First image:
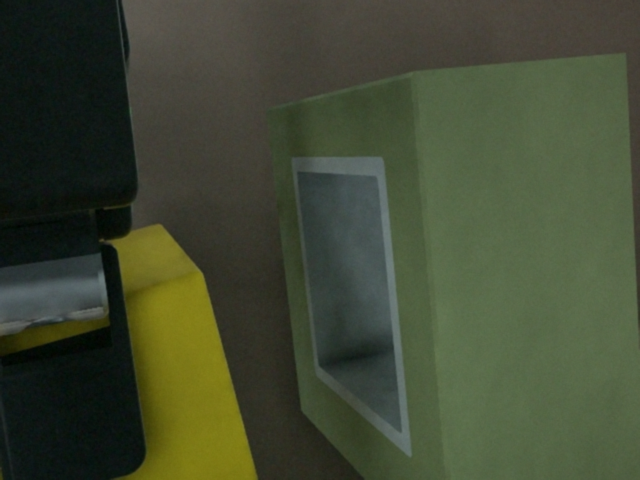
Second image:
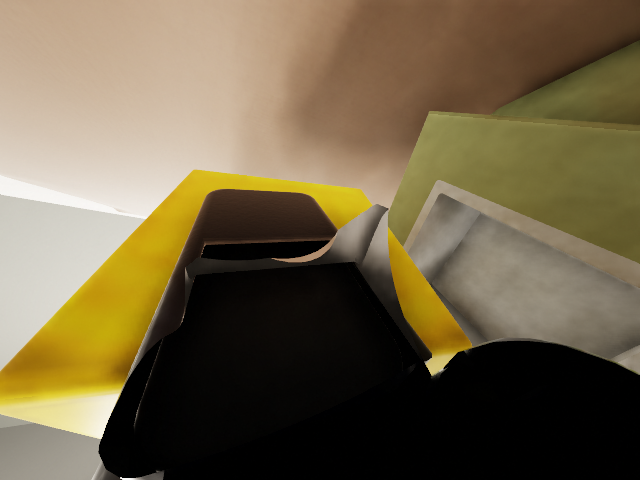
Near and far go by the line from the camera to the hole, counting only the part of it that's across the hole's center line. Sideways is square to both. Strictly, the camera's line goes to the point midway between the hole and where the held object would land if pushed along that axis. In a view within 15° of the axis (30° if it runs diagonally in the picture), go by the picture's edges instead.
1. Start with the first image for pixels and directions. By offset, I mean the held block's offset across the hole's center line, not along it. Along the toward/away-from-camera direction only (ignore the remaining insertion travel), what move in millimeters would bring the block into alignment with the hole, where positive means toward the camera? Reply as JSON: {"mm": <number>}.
{"mm": -1}

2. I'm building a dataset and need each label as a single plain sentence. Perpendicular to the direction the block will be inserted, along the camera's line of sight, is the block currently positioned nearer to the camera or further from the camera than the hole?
It is positioned nearer to the camera.

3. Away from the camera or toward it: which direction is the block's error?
Toward the camera.

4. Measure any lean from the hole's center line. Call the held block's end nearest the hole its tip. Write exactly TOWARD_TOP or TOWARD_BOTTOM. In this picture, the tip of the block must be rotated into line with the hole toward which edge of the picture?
TOWARD_BOTTOM

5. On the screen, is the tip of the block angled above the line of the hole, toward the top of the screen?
Yes

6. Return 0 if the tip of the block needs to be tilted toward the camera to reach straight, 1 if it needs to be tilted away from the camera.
1

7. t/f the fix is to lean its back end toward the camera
true

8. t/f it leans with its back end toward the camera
false

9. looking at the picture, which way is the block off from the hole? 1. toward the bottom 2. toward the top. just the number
1

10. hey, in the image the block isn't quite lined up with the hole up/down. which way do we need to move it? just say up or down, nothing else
up
